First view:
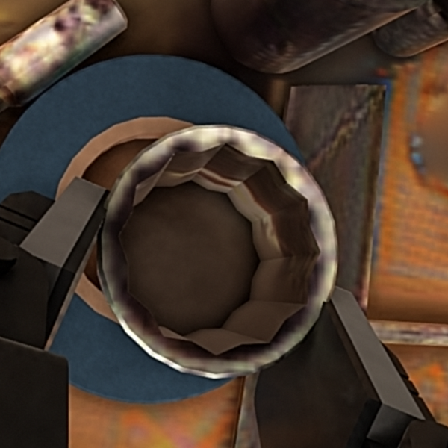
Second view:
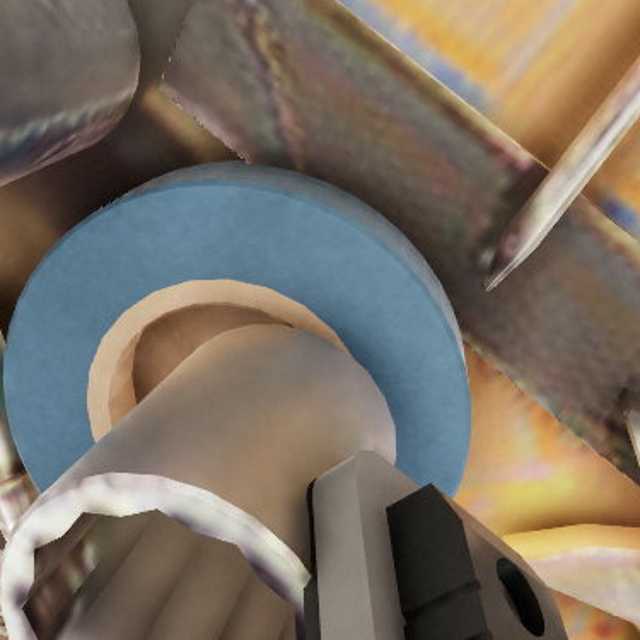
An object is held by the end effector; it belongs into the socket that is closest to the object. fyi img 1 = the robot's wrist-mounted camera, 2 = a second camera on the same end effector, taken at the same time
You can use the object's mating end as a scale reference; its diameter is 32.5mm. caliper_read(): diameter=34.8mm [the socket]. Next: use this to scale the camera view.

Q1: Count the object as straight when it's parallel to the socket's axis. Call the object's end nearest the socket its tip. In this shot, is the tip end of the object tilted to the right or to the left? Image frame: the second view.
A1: It's tilted to the right.

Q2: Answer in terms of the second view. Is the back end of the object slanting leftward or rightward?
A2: It slants leftward.

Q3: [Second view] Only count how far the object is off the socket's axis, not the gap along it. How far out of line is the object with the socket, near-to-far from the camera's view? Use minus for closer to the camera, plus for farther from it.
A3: -3.0 mm

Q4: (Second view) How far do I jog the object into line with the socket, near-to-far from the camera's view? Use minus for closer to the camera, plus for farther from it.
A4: +3.0 mm

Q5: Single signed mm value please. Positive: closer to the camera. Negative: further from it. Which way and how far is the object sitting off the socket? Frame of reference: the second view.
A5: 3.0

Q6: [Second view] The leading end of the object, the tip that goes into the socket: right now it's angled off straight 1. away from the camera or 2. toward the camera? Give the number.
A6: 2

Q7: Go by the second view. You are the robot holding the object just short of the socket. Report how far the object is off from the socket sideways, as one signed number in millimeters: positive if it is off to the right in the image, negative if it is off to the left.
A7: +7.6 mm
